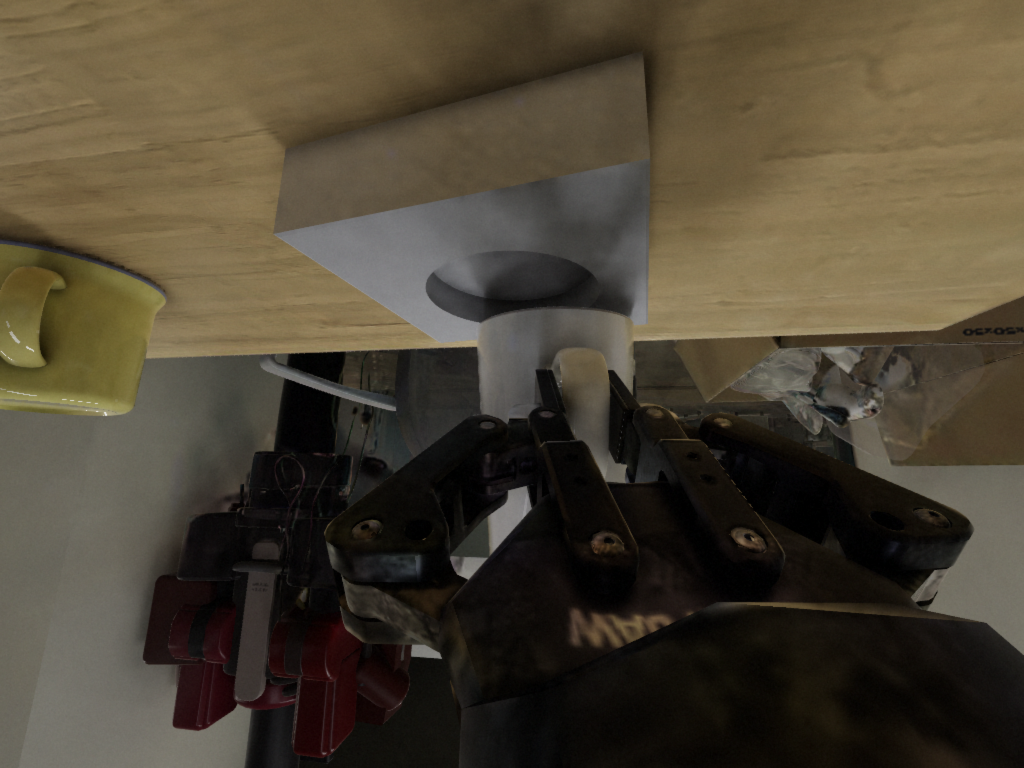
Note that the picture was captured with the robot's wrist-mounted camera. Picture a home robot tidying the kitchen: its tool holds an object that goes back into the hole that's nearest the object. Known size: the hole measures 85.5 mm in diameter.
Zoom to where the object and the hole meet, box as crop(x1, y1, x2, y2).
crop(350, 120, 750, 520)
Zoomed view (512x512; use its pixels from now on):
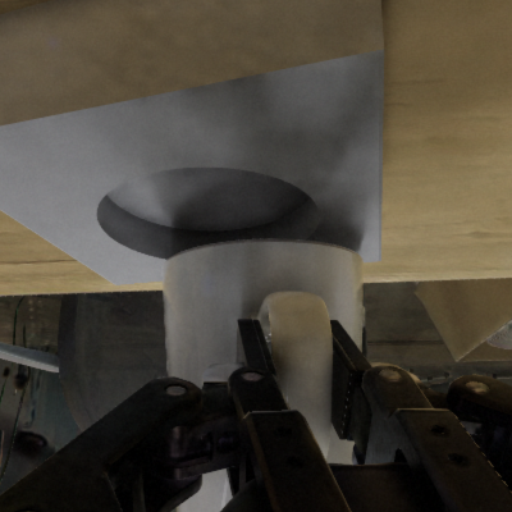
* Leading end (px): (260, 266)
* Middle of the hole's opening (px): (208, 225)
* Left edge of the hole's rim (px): (99, 226)
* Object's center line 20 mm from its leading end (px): (261, 313)
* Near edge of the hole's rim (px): (201, 167)
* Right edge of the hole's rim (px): (319, 223)
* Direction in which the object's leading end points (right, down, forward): [-0.01, -0.99, 0.11]
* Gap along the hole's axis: 8.8 mm
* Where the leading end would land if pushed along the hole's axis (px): (260, 247)
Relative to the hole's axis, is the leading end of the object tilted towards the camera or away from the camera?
Towards
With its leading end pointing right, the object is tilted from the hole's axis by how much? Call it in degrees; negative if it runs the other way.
-1
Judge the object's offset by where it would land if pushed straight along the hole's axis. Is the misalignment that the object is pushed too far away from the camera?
Yes
